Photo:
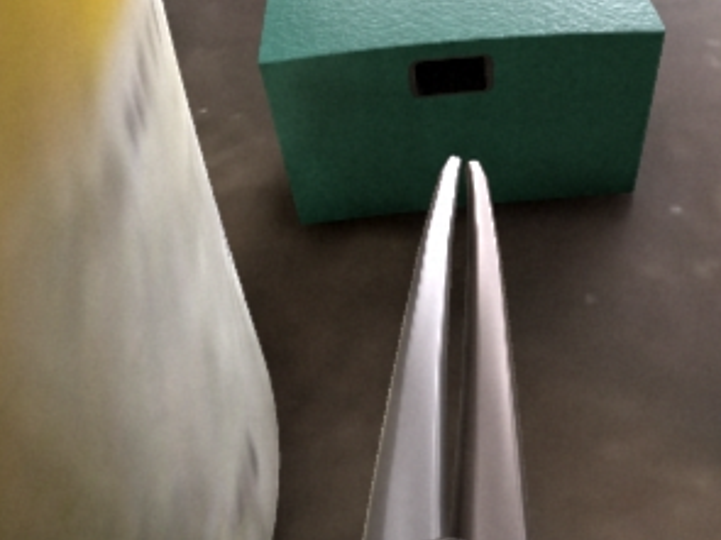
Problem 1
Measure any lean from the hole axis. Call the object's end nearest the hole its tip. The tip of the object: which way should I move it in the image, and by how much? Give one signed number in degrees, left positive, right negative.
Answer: 6.4°
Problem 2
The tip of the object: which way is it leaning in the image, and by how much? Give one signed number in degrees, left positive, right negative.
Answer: -6.4°
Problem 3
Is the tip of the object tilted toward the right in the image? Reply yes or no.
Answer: yes
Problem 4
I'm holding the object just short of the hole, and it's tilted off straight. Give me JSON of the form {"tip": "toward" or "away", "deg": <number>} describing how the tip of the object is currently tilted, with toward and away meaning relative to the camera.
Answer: {"tip": "away", "deg": 10.3}
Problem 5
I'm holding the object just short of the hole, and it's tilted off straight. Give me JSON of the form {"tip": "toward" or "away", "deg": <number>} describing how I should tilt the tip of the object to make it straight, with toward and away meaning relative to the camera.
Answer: {"tip": "toward", "deg": 10.3}
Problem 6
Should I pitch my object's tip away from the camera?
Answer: No.
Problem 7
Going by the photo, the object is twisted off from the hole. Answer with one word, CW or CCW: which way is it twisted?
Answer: CW
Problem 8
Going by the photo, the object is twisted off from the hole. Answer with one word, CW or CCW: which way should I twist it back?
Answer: CCW
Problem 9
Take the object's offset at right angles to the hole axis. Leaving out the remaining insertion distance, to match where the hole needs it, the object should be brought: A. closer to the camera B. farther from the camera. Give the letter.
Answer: B
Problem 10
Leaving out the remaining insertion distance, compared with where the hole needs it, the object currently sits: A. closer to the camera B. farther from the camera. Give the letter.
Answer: A
